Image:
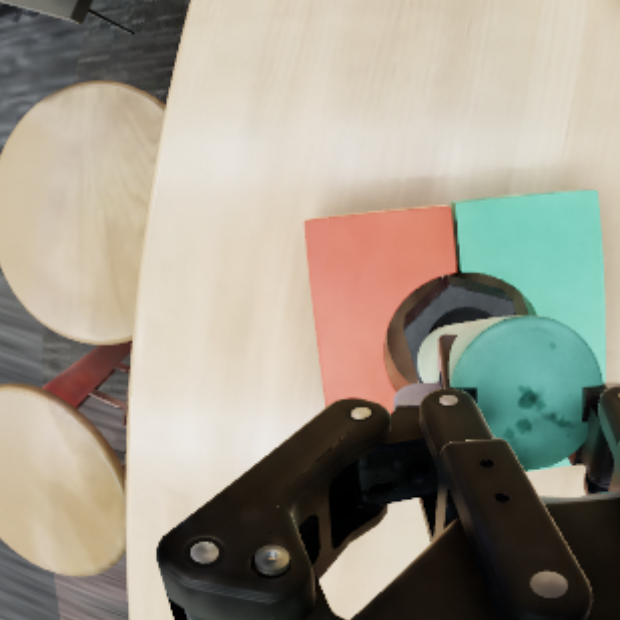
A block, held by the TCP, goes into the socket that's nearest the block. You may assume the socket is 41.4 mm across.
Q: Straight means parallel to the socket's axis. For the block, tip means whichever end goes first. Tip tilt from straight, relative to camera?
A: 12° away from the camera.
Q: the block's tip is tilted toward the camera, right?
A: no
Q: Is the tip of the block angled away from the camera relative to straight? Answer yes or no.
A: yes
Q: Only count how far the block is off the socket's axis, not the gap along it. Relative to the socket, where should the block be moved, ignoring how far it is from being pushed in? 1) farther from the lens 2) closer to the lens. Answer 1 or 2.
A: 2
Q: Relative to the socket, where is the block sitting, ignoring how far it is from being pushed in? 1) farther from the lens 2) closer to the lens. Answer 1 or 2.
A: 1
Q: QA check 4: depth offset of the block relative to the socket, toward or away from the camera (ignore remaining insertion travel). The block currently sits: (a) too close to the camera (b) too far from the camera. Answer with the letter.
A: b
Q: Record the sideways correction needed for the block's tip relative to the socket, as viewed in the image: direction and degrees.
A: Right, 6°
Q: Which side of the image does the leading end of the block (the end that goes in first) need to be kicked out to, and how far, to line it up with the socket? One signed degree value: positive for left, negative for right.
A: -6°
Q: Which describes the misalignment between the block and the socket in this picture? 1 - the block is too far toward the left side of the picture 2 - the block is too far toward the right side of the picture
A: 1
